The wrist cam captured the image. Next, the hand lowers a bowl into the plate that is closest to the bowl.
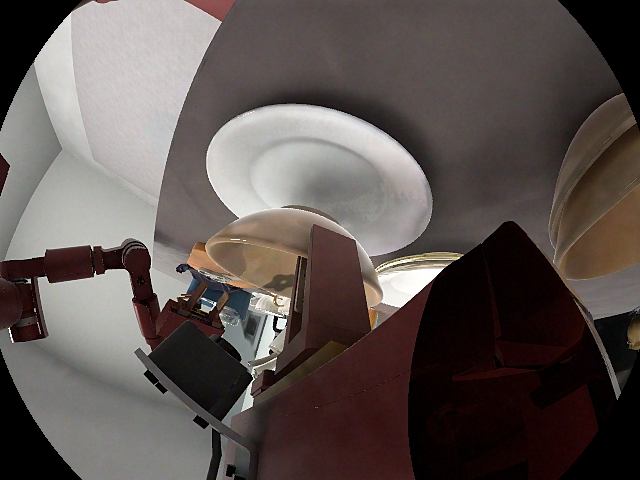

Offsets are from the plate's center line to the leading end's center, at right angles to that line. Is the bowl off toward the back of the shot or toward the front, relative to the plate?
Toward the back
